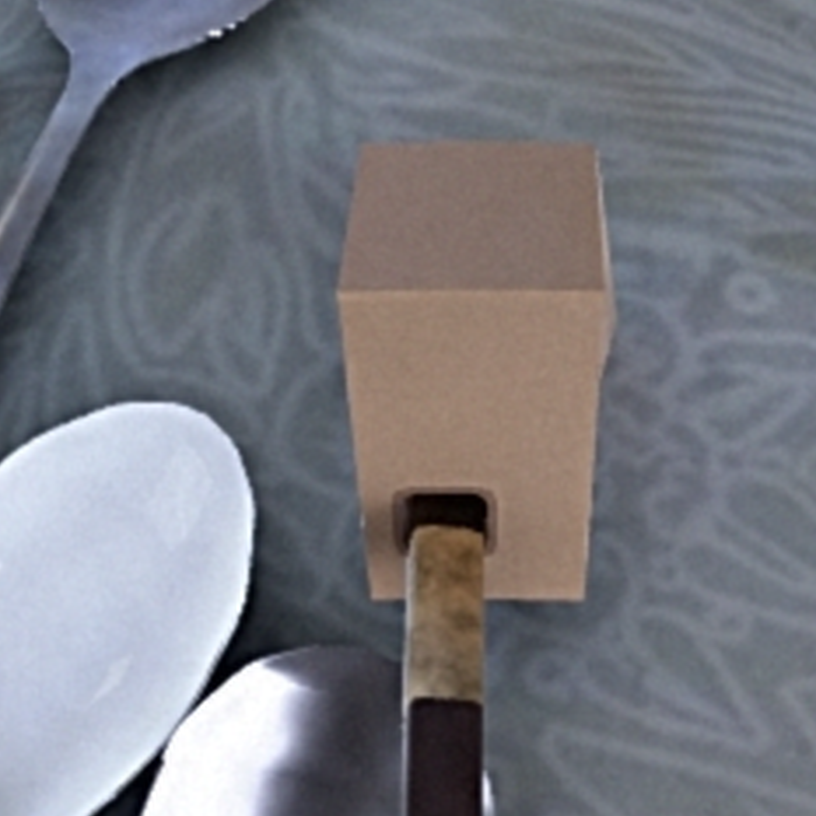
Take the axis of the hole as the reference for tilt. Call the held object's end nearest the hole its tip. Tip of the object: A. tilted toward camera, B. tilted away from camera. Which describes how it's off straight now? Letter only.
A
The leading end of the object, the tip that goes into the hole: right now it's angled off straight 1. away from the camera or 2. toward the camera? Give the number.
2
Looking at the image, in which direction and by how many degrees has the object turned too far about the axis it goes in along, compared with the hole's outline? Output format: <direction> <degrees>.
clockwise 10
